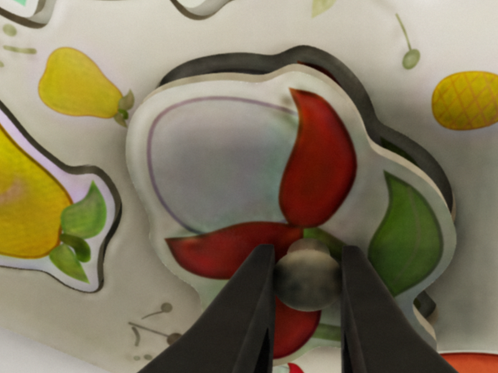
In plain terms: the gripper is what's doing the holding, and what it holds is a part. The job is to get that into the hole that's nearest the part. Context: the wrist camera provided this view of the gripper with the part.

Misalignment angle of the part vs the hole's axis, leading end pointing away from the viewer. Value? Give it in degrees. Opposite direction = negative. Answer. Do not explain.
-1
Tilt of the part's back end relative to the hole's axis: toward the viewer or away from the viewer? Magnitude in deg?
away, 1°
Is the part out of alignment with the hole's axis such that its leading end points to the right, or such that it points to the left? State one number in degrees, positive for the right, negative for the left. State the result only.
-1
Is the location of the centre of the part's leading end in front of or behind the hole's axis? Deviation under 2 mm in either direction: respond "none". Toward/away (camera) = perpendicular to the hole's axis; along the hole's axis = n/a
none
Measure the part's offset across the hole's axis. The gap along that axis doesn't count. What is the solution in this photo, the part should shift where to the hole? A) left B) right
B
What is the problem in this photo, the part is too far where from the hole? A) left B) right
A
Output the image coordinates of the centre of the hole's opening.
x=308, y=207
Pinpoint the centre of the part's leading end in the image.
x=303, y=228
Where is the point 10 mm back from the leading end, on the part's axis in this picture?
x=301, y=261
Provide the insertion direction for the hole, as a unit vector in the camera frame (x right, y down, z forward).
[0.02, -0.39, 0.92]
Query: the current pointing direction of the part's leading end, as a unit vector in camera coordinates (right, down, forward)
[0.00, -0.41, 0.91]
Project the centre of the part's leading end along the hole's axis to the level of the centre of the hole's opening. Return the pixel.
x=305, y=205
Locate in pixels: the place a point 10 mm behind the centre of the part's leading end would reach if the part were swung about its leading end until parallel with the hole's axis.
x=300, y=260
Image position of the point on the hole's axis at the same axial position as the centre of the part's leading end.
x=307, y=230
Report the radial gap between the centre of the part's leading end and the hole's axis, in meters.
0.0009 m
